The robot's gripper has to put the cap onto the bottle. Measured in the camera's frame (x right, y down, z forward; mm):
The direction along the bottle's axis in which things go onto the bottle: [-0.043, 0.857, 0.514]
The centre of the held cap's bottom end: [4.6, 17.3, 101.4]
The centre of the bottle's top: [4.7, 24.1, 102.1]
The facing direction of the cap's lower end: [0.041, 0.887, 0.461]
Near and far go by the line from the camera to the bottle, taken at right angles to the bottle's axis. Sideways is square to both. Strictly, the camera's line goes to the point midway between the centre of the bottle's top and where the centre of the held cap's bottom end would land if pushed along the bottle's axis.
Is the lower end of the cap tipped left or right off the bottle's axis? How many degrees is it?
Right, 5.1°

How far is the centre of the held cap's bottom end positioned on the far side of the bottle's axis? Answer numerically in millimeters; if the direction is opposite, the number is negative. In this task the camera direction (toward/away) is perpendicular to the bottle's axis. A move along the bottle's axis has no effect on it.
+2.9

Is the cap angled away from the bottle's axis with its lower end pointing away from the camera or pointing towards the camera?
Towards
